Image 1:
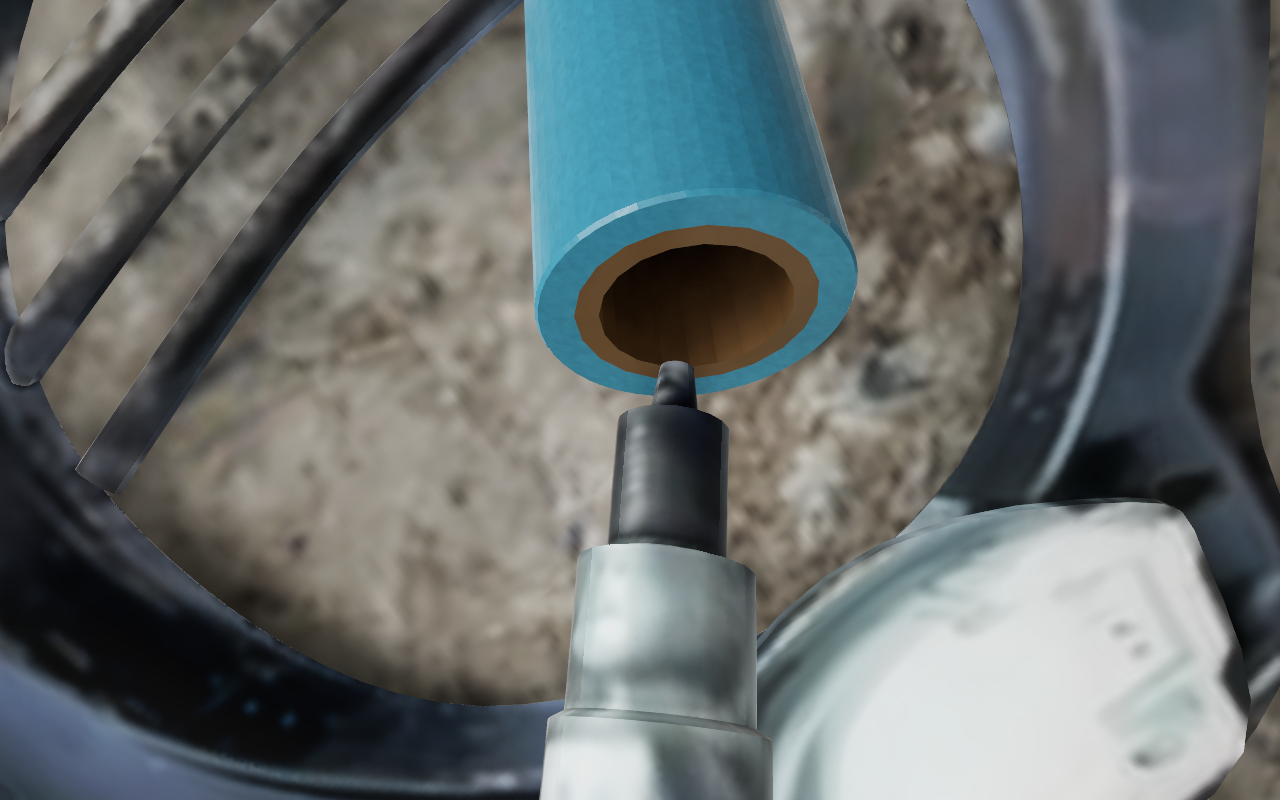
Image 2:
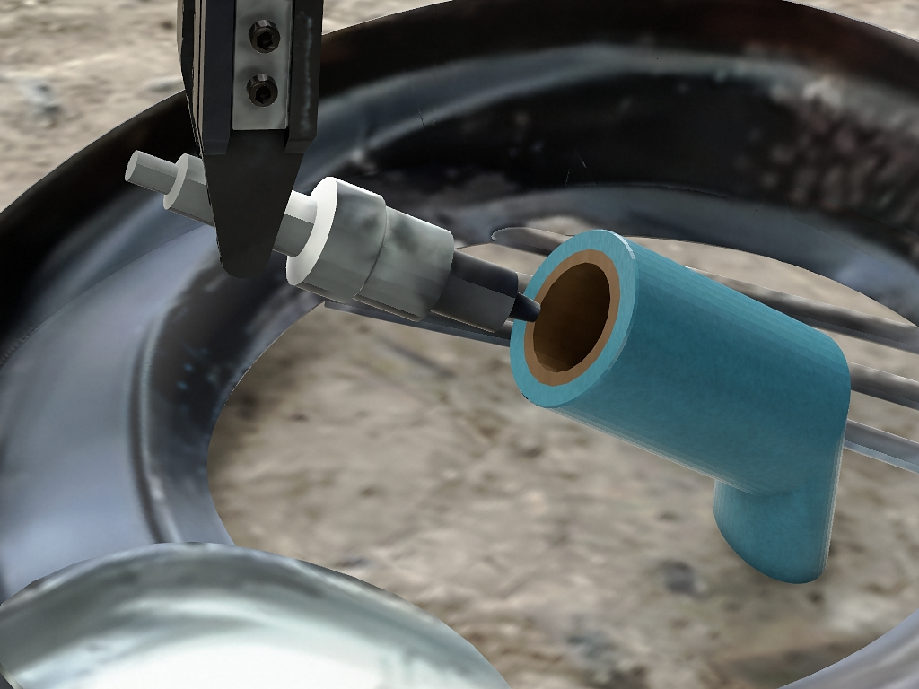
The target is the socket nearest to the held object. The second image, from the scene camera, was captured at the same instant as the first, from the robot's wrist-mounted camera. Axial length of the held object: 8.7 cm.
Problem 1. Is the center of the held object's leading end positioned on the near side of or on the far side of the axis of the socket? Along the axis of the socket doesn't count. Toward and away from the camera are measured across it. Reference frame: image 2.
far side

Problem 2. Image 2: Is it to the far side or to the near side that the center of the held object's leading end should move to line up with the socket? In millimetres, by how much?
near side, 3.7 mm
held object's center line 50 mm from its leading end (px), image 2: (310, 230)
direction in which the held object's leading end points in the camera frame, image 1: [0.06, -0.90, 0.43]
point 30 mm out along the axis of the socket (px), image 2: (454, 265)
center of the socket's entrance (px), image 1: (696, 311)

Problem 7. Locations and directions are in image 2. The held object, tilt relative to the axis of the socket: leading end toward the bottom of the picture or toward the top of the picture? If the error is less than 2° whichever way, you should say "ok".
up
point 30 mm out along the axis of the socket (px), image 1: (736, 555)

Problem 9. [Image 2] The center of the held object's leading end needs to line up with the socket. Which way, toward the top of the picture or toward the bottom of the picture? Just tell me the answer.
up

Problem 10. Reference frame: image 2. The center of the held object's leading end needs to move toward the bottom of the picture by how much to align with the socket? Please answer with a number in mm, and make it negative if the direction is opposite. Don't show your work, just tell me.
-2.1
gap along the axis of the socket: 5.5 mm
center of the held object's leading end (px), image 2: (535, 313)
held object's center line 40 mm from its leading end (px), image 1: (660, 740)
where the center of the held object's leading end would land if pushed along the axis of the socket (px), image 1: (671, 329)

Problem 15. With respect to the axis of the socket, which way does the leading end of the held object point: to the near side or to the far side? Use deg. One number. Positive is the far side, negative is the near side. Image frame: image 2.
-10

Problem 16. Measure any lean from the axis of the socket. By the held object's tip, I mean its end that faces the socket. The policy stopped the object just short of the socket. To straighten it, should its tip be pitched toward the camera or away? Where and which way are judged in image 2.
Its tip should be pitched away from the camera.
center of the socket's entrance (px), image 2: (571, 317)
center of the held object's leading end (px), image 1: (676, 368)
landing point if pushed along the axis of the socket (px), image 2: (556, 322)

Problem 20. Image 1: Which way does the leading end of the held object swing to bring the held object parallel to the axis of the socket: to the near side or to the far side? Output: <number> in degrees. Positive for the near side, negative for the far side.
-5

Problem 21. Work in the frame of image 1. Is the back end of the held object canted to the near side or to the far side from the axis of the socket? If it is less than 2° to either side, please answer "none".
far side
